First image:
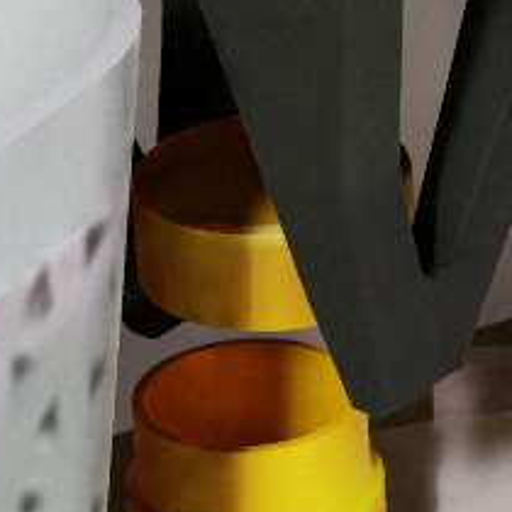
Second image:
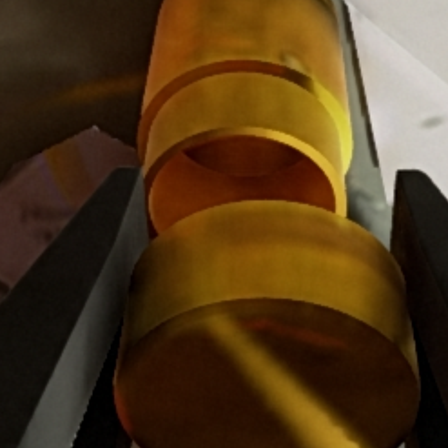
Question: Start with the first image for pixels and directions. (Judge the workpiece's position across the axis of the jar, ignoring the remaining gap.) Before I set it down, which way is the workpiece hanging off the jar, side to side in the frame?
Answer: Right
